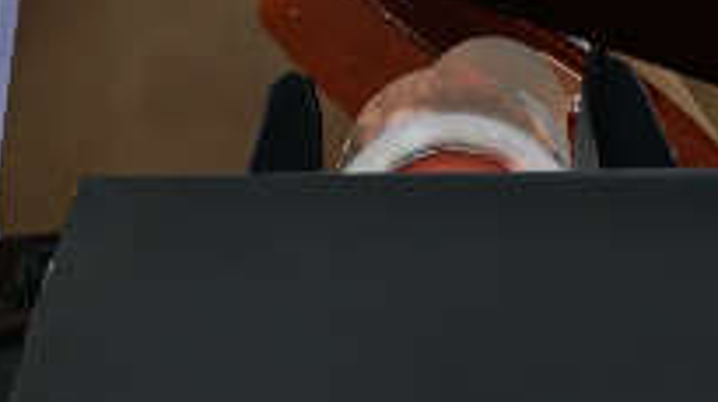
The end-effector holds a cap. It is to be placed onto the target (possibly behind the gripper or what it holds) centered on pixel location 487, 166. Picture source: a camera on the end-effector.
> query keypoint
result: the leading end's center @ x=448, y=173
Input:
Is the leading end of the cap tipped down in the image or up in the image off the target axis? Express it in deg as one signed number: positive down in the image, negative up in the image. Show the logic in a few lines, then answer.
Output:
Leading end at x=448, y=173
10 mm back along its center line: x=450, y=191
If it were straight, that would be at x=445, y=198
The difference has a component of 6.5 px up in the image
At about 10.04 px/mm, that's 6.5 / 10.04 = 0.6 mm
Its back end leans asin(0.6 / 10) = 3° that way, so its leading end points down in the image
=> 3

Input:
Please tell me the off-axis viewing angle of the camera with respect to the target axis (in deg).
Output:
13 degrees

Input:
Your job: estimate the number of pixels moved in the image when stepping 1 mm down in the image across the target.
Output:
9.2

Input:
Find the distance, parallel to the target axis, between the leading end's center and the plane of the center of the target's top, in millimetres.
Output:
Unclear from nearly end-on: roughly 0 to 7 mm. A look from the side would help.

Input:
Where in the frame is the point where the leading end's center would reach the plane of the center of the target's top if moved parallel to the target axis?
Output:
x=449, y=168
